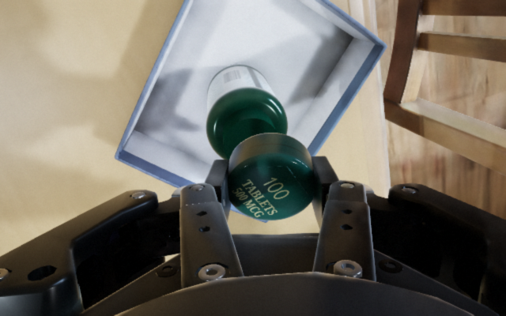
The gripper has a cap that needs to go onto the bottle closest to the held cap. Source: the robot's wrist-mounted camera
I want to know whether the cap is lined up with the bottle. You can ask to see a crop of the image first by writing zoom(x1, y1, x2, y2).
zoom(190, 80, 330, 220)
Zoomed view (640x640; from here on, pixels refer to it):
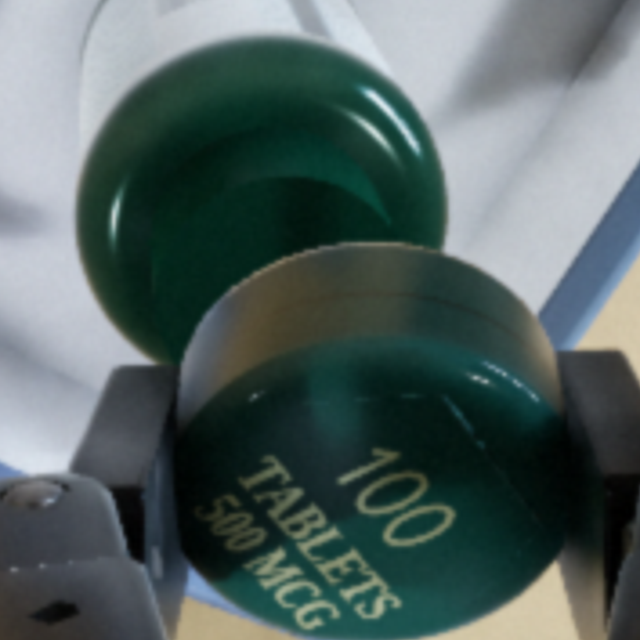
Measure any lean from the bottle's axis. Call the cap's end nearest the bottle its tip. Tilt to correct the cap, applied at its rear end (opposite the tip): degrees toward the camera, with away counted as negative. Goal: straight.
11°
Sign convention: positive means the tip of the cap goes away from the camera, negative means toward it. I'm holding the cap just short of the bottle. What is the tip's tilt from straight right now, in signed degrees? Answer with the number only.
-11
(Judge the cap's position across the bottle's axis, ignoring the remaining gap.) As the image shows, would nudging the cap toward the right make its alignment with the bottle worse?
Yes
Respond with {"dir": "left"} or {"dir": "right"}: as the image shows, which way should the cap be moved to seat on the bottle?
{"dir": "left"}
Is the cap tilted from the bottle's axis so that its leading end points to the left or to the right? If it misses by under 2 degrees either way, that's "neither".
Right
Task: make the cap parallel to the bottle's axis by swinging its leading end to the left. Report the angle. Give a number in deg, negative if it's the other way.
9
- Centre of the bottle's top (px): (283, 299)
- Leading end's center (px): (367, 395)
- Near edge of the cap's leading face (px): (317, 244)
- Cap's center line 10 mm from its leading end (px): (370, 459)
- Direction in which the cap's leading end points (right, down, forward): [0.01, -0.62, 0.78]
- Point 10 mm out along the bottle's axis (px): (292, 333)
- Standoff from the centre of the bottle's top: 29 mm
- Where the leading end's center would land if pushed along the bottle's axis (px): (331, 288)
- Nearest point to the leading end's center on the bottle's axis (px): (311, 407)
